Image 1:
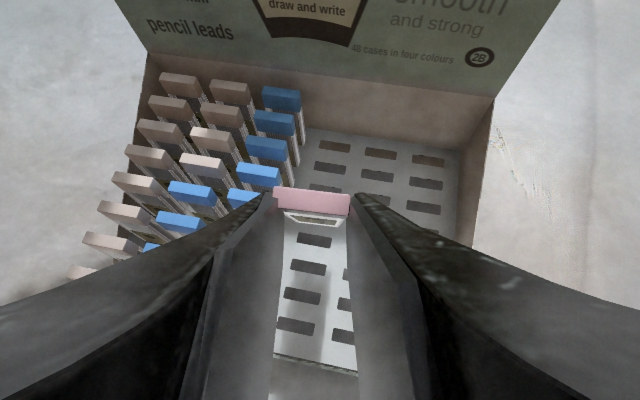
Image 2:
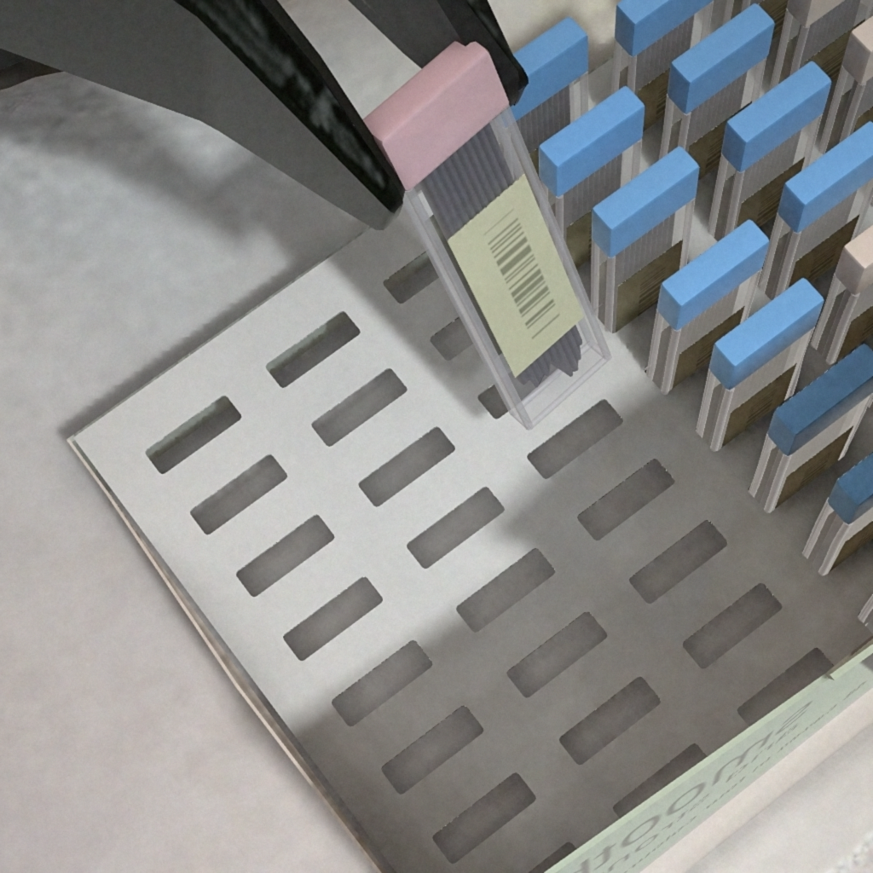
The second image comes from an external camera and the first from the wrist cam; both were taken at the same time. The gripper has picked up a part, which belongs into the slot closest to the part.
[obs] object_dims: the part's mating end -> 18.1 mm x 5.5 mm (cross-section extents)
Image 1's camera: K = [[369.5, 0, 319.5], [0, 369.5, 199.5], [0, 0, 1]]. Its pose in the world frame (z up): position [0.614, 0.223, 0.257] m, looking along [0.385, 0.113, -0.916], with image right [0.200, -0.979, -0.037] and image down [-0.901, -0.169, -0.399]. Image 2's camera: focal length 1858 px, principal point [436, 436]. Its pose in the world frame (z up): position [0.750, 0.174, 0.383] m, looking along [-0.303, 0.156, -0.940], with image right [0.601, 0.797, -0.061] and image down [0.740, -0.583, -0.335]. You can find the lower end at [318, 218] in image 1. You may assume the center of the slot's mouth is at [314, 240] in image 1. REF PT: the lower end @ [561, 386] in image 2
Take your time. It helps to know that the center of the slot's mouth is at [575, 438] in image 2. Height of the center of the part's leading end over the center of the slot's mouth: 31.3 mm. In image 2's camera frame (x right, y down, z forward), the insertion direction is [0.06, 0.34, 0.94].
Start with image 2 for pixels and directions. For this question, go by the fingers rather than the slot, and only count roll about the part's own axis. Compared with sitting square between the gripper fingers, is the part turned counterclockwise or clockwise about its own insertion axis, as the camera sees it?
Clockwise

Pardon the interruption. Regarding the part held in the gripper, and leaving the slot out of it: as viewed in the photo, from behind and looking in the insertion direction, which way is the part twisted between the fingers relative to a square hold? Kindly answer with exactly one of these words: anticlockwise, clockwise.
clockwise

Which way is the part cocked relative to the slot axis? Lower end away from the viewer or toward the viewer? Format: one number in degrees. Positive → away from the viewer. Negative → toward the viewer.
-10

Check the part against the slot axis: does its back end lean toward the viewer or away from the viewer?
away

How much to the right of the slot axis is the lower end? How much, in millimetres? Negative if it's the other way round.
-2.4

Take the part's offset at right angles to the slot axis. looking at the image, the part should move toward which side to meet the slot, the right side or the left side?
the right side

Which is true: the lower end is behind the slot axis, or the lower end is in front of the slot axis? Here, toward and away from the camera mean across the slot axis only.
in front

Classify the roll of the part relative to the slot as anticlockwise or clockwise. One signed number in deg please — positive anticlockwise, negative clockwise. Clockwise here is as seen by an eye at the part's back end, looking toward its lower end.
4

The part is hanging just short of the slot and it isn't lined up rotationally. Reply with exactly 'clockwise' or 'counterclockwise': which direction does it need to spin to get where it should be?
clockwise

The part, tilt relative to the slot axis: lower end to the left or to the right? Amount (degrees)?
14° right

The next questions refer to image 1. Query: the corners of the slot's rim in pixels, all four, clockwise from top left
[298, 231], [332, 237], [330, 249], [295, 242]

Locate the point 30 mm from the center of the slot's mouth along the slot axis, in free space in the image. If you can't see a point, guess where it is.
[310, 219]

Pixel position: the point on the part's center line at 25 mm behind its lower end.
[316, 214]

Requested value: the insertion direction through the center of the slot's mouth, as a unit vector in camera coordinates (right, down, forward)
[0.04, 0.40, 0.92]

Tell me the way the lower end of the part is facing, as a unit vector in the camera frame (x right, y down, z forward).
[0.02, 0.11, 0.99]

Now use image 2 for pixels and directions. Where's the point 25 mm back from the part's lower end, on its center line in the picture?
[521, 299]

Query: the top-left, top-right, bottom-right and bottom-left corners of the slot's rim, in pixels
[524, 455], [604, 396], [625, 421], [545, 481]

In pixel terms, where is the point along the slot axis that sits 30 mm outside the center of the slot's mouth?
[576, 375]

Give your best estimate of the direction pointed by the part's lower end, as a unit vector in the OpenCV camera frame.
[0.29, 0.49, 0.82]

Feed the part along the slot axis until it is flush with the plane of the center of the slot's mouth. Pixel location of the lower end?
[561, 451]

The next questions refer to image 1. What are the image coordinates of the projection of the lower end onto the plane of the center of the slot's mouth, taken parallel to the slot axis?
[320, 240]
